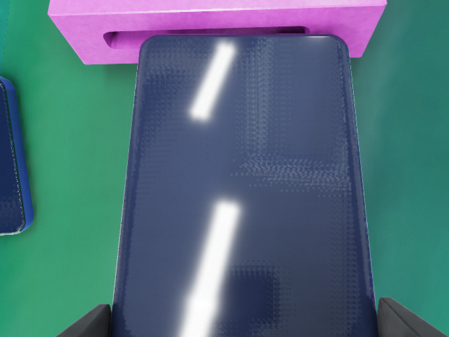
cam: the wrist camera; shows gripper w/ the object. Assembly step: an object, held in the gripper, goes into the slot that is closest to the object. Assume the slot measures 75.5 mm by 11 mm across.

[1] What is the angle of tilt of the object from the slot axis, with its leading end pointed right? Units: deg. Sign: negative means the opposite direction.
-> +1
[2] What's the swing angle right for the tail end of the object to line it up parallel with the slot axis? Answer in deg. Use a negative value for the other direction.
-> +1
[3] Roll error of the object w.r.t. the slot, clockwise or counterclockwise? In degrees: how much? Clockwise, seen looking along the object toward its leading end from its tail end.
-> clockwise, 1 deg
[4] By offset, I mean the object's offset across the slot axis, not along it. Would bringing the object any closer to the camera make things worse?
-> Yes
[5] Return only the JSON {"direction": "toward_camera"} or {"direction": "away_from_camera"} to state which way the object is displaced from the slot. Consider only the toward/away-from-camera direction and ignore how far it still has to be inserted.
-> {"direction": "toward_camera"}
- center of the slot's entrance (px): (206, 38)
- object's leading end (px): (243, 38)
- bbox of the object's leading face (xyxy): [146, 30, 341, 45]
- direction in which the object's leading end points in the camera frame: [0.01, -0.94, 0.34]
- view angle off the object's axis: 55 deg
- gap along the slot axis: 2.8 mm
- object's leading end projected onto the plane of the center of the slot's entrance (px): (243, 31)
